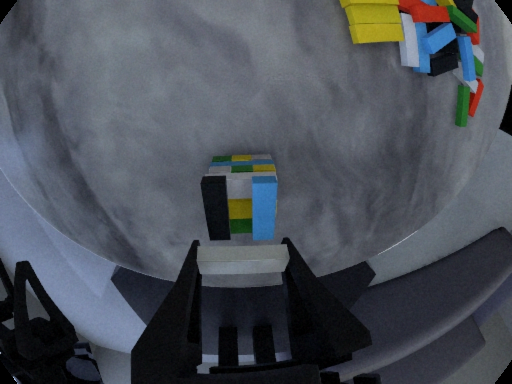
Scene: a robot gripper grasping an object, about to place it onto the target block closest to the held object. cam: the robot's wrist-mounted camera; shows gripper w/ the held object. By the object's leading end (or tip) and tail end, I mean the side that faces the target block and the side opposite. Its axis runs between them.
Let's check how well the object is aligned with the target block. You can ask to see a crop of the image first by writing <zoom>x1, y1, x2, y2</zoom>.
<zoom>190, 180, 320, 310</zoom>
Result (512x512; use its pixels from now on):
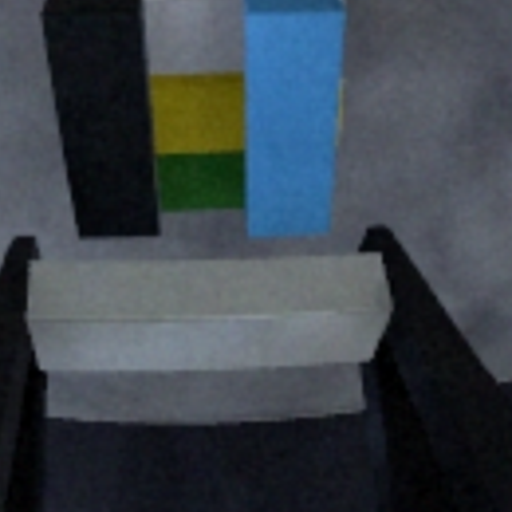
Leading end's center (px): [206, 287]
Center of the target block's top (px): [199, 121]
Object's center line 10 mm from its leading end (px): [210, 345]
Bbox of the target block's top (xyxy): [149, 83, 245, 156]
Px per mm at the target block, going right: 5.3
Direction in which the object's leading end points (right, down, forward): [-0.10, -0.67, 0.74]
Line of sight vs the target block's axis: 37°
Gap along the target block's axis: 42 mm
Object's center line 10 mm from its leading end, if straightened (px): [208, 339]
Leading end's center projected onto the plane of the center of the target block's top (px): [200, 119]
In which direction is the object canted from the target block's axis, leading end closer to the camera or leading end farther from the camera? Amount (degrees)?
Closer, 10°
